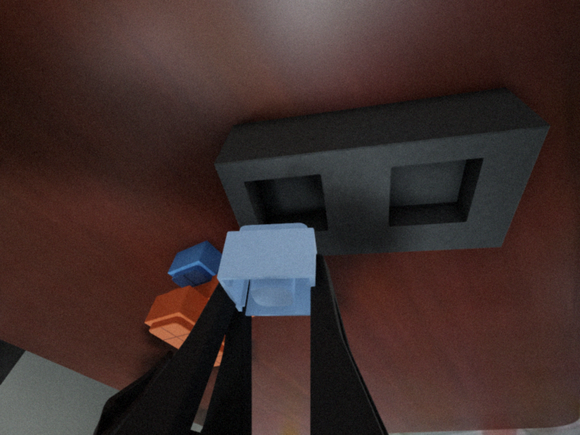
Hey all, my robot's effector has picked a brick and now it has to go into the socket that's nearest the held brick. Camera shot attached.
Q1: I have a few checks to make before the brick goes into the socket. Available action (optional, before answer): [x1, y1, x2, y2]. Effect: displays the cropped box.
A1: [180, 120, 400, 340]
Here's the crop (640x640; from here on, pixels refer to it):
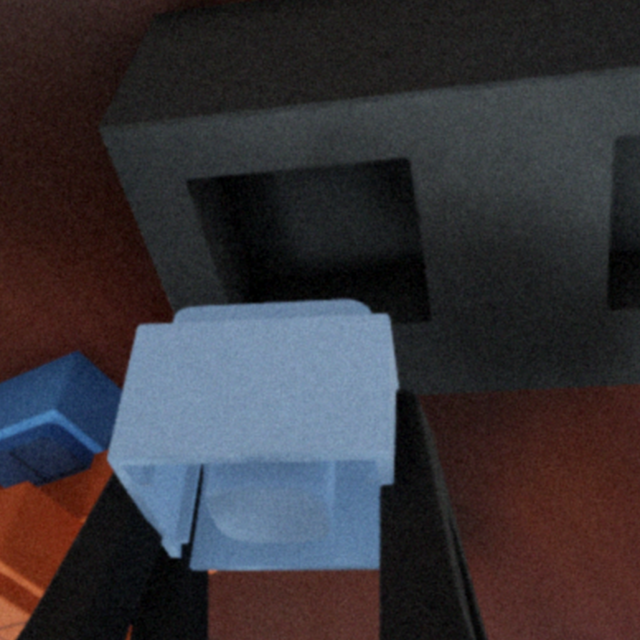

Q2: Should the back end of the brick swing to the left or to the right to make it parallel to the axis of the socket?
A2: Left

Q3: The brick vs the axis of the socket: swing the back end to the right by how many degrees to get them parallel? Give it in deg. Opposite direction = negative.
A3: -3

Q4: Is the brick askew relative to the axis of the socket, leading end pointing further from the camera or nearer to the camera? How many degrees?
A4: Nearer, 7°

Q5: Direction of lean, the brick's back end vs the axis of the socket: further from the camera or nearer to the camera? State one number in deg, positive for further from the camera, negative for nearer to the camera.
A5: 7

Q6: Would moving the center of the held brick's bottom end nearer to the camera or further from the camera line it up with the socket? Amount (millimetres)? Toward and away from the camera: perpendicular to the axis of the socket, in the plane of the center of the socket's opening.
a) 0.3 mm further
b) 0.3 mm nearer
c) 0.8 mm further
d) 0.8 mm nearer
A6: c

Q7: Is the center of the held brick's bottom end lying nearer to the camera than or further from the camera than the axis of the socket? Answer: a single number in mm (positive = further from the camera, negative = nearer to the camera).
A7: -0.8

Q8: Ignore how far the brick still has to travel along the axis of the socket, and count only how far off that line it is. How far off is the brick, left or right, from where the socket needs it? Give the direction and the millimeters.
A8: 2.1 mm left

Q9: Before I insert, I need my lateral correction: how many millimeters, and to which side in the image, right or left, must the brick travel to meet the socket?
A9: 2.1 mm, right

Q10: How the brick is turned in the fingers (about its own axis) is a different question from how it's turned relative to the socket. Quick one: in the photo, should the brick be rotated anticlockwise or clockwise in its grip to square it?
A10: It should be rotated anticlockwise in its grip.

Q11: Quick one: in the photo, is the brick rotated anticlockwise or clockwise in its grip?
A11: It's rotated clockwise in its grip.

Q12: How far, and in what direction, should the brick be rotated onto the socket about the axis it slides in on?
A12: 3 degrees counterclockwise

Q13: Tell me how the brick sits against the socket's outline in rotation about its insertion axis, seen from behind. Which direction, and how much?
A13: Clockwise, 3 degrees

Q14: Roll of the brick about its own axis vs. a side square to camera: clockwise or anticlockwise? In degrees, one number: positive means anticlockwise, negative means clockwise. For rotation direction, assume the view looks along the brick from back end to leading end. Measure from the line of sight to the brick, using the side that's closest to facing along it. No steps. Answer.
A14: 13
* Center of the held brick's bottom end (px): [285, 359]
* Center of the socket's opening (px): [315, 254]
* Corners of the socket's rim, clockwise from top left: [184, 179], [409, 157], [432, 322], [238, 334]
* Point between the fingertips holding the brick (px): [288, 419]
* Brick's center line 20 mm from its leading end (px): [272, 489]
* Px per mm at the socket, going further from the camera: 4.7

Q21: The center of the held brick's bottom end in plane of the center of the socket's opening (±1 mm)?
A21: No
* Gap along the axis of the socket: 23.9 mm
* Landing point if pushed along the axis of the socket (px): [303, 249]
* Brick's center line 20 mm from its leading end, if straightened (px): [265, 478]
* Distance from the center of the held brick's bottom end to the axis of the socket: 2.3 mm
